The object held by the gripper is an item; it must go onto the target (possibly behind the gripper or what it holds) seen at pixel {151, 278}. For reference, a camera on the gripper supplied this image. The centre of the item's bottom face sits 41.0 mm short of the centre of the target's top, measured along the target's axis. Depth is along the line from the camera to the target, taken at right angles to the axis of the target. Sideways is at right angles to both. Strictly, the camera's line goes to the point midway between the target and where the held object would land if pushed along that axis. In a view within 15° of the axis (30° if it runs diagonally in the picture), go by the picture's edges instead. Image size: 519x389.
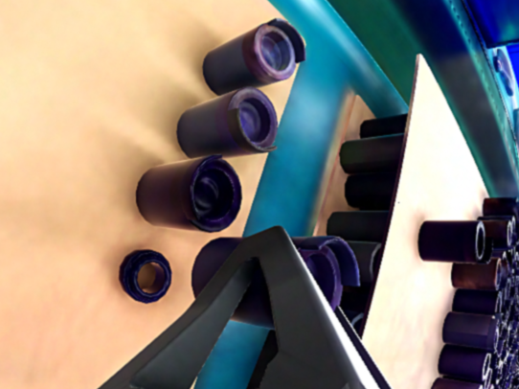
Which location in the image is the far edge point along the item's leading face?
(250, 285)
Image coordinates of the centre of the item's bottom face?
(222, 277)
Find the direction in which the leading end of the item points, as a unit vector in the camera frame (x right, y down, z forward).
[-0.78, 0.10, 0.62]
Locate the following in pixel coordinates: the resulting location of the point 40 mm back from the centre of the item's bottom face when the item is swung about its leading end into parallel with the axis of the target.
(304, 294)
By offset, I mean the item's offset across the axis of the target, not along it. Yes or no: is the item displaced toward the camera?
No
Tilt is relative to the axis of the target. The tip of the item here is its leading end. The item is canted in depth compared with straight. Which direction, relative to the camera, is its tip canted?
Toward the camera
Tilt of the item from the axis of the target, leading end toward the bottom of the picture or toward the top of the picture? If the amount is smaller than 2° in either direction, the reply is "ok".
down
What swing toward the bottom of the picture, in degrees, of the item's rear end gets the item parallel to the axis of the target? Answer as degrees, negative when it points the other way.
4
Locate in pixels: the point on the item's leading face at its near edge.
(191, 267)
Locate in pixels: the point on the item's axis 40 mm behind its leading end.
(309, 286)
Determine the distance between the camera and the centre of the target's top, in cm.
17.2 cm
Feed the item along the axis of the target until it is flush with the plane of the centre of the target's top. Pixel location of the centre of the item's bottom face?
(170, 264)
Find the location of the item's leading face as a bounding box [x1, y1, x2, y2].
[190, 237, 251, 316]
